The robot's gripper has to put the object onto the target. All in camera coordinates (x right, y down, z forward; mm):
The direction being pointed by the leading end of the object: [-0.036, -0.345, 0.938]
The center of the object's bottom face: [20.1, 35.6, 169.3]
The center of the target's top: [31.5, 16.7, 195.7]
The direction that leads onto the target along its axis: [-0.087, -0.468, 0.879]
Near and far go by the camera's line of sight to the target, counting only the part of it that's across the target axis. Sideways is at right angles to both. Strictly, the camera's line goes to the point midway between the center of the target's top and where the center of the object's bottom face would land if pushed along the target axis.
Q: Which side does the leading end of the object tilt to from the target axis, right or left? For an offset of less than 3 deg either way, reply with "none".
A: none
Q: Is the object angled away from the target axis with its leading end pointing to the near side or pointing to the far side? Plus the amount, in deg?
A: Far side, 8 deg
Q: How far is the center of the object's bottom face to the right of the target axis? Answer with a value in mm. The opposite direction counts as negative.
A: -15
